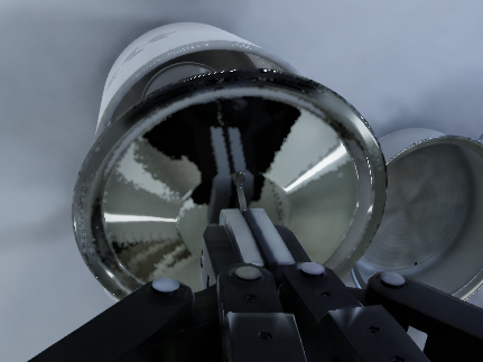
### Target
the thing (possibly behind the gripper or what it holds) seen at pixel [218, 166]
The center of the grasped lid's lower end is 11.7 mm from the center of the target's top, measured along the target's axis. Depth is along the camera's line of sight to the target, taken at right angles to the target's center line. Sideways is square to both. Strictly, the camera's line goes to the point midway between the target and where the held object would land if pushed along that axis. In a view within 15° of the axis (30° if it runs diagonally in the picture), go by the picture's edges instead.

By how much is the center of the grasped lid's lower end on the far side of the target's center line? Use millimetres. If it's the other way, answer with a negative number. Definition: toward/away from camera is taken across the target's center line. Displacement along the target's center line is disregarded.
+11.8
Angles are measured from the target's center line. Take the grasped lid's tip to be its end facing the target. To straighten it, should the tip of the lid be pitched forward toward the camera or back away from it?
The tip should be pitched back away from the camera.
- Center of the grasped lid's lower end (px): (233, 213)
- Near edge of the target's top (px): (161, 53)
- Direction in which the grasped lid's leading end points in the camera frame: [0.00, -0.64, 0.77]
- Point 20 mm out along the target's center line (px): (228, 187)
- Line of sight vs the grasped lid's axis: 39°
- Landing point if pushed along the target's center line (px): (227, 200)
